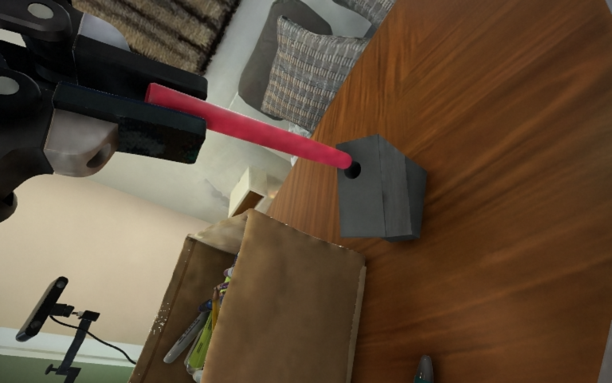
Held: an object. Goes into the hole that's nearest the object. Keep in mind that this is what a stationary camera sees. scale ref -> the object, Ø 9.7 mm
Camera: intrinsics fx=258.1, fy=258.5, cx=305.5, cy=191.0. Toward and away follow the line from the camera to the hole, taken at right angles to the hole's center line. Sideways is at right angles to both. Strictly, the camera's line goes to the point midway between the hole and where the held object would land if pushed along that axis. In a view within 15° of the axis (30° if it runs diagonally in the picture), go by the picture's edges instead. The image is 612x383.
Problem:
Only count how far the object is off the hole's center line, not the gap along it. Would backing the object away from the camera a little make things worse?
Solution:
Yes
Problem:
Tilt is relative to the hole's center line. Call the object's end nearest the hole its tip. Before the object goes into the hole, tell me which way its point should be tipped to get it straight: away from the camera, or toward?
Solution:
Away
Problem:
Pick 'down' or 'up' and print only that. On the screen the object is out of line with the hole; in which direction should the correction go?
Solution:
down
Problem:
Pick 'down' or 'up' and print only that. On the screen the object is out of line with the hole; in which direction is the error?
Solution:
up
